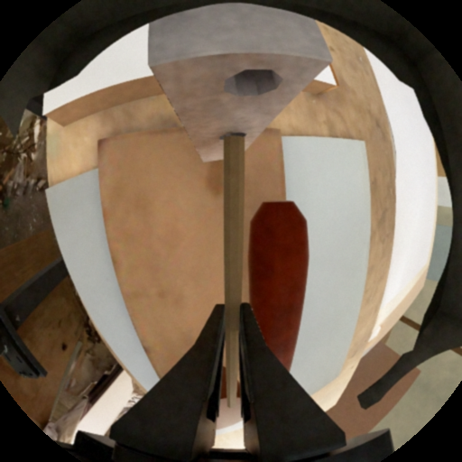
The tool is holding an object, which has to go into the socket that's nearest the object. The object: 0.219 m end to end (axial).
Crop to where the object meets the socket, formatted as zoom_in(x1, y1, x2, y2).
zoom_in(180, 90, 280, 190)
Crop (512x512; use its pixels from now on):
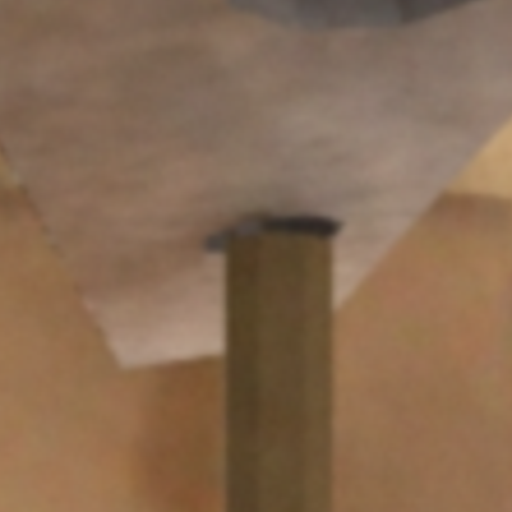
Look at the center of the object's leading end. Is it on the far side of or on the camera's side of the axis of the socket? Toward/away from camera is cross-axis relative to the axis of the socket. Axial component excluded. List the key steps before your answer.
Leading end at (277, 243), socket at (272, 236)
Gap along the axis ≈ 2.5 mm
Pushed straight in, it lands at (273, 215)
Its miss has a component of 20.2 px towards the camera
Scale that way ≈ 2.83 px/mm
Offset = 20.2 / 2.83 = 7.1 mm
=> Camera's side
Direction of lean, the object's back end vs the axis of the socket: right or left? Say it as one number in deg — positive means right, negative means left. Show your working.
Leading end at (277, 243)
10 mm back along its center line: (277, 363)
If it were straight, that would be at (296, 361)
The difference has a component of 18.7 px left
At about 12.43 px/mm, that's 18.7 / 12.43 = 1.5 mm
Its back end leans asin(1.5 / 10) = 9° that way, so its leading end points right
=> -9
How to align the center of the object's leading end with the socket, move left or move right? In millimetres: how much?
0.3 mm left
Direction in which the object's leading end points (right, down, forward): [0.00, -0.96, -0.28]
